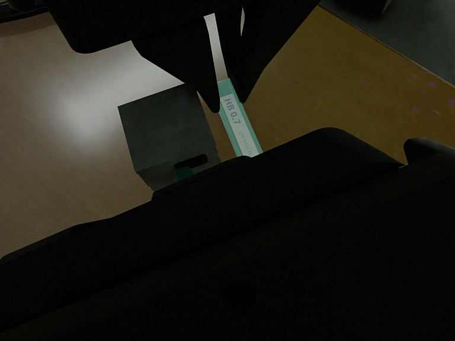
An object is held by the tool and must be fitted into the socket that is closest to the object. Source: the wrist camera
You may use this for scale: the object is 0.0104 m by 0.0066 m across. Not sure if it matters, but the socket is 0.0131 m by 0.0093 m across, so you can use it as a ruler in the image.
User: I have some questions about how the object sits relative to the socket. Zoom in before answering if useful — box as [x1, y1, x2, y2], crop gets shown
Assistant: [150, 120, 250, 220]
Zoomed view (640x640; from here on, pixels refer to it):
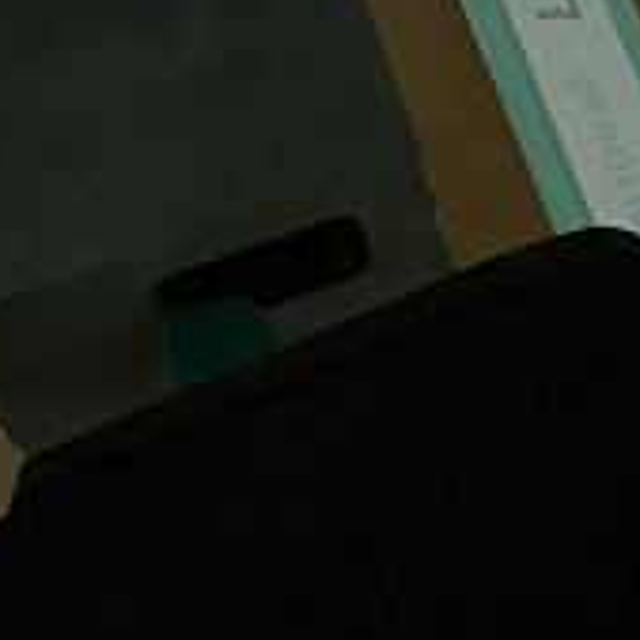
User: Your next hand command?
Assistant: Turn the object 15° counterclockwise, as seen from its tail end. Shift the object 3.8 mm right and 1.5 mm closer to the camera. Then guide it straight in.
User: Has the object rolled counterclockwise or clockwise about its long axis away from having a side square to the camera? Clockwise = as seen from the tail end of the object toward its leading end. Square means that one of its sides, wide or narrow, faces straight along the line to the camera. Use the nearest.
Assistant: clockwise
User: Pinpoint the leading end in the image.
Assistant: [206, 310]
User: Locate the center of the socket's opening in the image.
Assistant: [262, 277]
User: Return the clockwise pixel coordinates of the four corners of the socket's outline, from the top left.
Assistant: [140, 285], [355, 210], [377, 270], [175, 341]
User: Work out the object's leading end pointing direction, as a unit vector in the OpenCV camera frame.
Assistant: [-0.32, -0.87, 0.38]
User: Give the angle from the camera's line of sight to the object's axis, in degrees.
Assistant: 65
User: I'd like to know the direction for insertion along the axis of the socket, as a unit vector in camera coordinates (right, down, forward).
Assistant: [-0.32, -0.87, 0.36]
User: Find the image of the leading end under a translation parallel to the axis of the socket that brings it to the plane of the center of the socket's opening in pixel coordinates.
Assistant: [205, 306]
